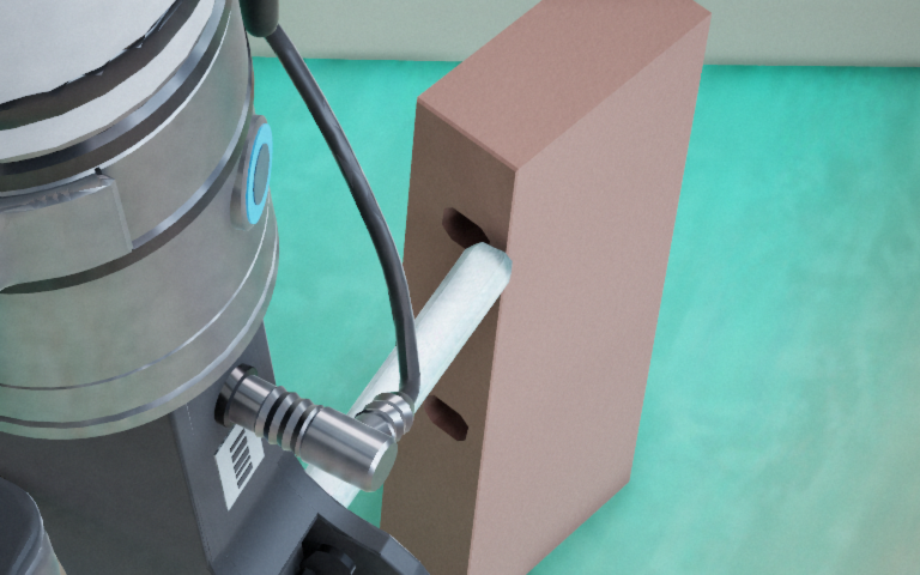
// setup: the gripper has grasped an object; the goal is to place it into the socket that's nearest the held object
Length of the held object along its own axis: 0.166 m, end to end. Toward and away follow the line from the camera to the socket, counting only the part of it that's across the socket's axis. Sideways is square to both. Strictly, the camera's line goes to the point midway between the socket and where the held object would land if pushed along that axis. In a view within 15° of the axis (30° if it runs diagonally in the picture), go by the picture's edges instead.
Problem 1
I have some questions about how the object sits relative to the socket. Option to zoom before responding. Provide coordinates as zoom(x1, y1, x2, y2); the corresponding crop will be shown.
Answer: zoom(360, 180, 630, 450)
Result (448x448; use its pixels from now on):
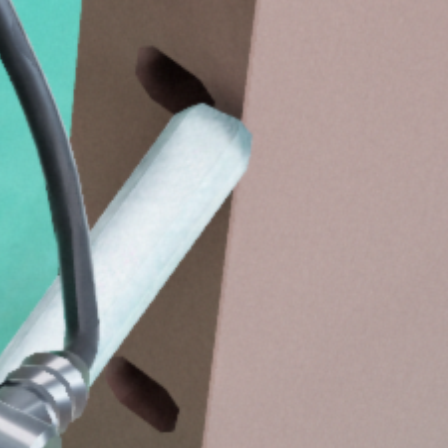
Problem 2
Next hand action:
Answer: Tilt the object's rear end 12° toward the top of the picture and 4° further from the camera, pivoting on its leading end. Shift the object 7.0 mm toward the top of the picture and 4.3 mm further from the camera. Then slide it straight in.
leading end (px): [220, 130]
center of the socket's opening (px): [174, 88]
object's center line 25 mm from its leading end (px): [111, 280]
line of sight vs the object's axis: 56°
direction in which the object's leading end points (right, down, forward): [0.49, -0.68, 0.55]
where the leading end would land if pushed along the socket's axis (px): [229, 123]
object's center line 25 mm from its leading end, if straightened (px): [72, 251]
